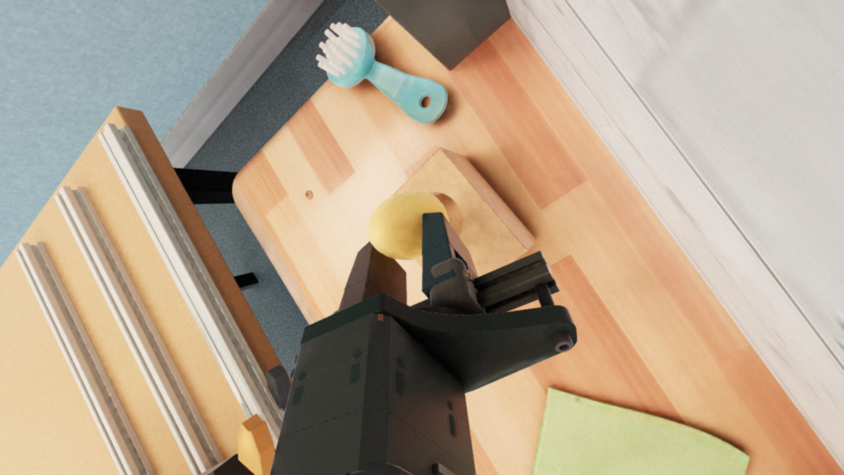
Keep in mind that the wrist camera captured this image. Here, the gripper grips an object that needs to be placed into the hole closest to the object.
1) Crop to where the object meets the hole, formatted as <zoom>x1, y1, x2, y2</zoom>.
<zoom>320, 150, 500, 330</zoom>
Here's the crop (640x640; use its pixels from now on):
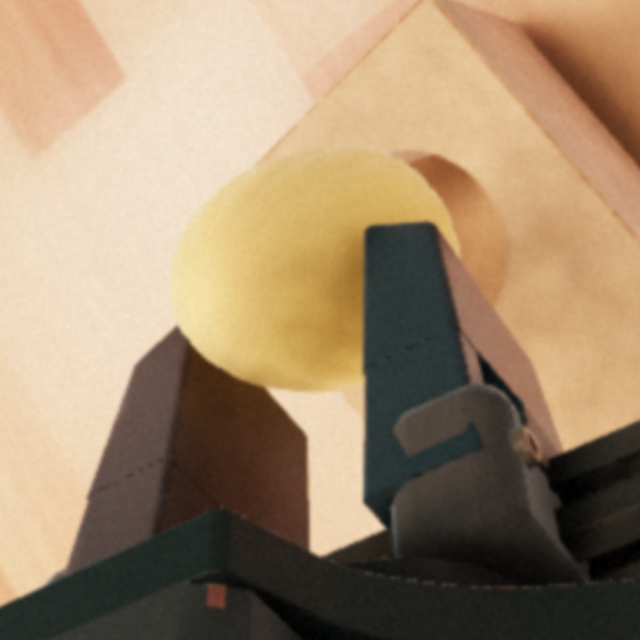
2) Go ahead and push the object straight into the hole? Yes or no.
No. Swing the object's tail end 3° away from the camera, pivoting on its leading end. Move the object 3.0 mm away from the camera. Then guide it straight in.
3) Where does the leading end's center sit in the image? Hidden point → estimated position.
(345, 265)
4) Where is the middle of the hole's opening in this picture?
(405, 255)
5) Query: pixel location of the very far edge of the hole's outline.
(310, 272)
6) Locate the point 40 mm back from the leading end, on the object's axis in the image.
(221, 288)
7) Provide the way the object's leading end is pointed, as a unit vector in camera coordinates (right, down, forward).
[0.32, -0.09, 0.94]
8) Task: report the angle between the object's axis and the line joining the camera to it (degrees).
20°
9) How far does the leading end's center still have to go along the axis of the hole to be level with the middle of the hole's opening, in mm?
32.0 mm
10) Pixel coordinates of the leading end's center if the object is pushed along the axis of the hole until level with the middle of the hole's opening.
(422, 251)
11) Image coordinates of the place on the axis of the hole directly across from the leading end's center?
(325, 270)
